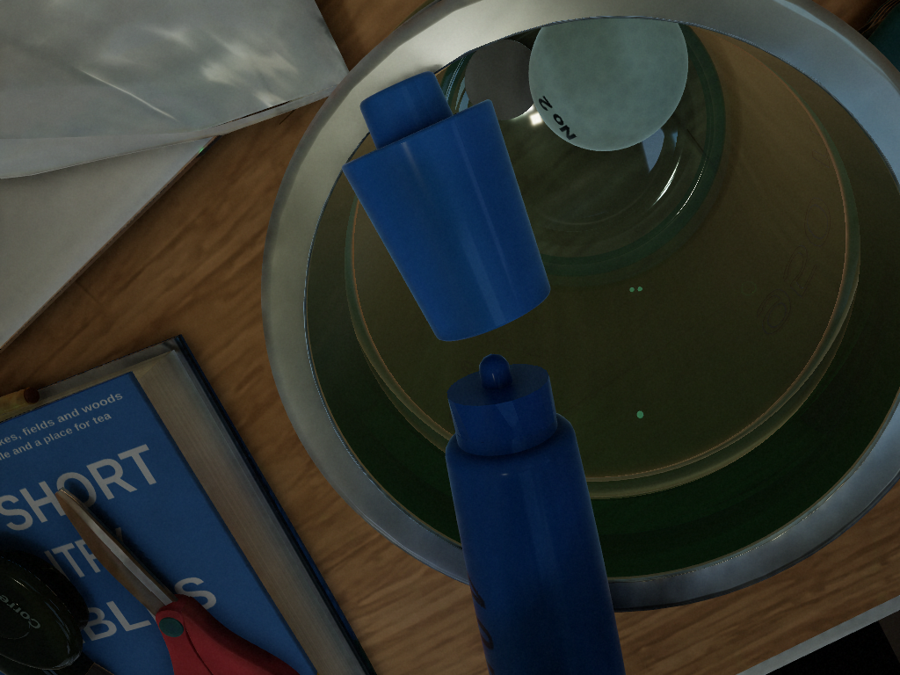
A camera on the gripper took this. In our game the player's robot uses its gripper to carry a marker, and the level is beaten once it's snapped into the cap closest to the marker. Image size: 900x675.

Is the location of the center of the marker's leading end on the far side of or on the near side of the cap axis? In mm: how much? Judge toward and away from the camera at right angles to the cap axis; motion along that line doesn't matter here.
0.3 mm to the far side
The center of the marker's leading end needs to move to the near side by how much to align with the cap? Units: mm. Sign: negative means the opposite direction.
0.3
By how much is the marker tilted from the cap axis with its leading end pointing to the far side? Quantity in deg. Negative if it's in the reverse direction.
-2
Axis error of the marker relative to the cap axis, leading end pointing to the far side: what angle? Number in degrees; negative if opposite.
-2
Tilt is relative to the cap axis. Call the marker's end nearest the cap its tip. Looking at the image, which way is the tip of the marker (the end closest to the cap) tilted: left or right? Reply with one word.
right
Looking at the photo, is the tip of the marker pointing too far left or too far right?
It's pointing too far right.
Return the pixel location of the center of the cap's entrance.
[493, 313]
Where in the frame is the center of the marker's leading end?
[491, 354]
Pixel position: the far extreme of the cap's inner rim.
[487, 301]
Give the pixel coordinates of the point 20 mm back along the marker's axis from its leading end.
[522, 503]
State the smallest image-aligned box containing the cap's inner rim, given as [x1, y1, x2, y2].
[442, 288, 545, 339]
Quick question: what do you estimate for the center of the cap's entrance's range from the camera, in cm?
9.3 cm
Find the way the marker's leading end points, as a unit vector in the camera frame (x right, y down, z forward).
[-0.21, -0.93, -0.29]
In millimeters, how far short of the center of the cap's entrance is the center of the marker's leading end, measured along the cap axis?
4.6 mm
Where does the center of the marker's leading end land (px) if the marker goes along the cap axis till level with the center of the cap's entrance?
[476, 319]
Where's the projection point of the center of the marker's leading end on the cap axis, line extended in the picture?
[508, 348]
